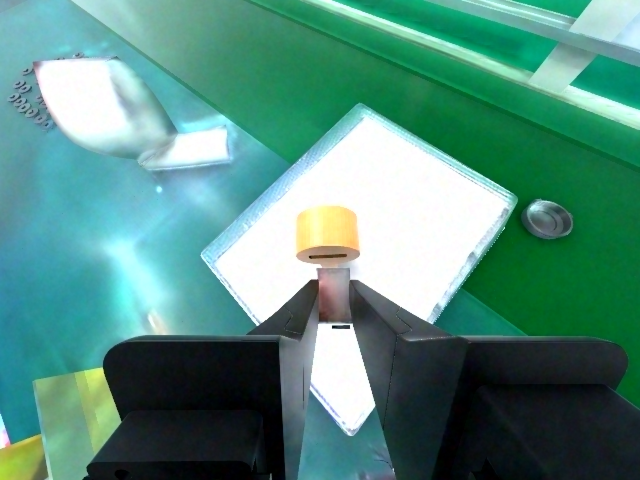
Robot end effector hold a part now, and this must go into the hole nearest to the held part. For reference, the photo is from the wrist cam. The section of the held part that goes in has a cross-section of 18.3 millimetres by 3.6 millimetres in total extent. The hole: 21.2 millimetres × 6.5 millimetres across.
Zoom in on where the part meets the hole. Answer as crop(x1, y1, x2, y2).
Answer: crop(250, 220, 370, 340)
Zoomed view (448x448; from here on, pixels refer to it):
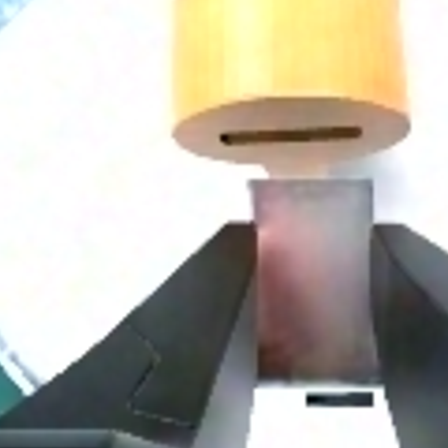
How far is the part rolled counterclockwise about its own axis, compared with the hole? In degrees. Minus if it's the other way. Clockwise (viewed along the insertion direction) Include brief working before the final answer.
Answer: Across its leading end, its midline runs from [246, 179] to [371, 179]
Matched to the hole, that would run from [246, 180] to [372, 177]
So it's rolled about 5° clockwise
Answer: -5
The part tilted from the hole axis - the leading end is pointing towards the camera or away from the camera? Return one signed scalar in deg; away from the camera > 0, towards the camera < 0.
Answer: 3
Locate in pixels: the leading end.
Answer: [309, 179]
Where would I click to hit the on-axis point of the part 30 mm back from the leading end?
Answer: [314, 401]
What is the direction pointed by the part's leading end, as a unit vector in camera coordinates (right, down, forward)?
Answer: [0.00, -0.91, 0.41]
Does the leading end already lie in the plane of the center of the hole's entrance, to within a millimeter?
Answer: No
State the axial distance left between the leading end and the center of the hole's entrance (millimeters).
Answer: 6.7 mm
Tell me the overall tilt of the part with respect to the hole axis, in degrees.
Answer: 3 degrees
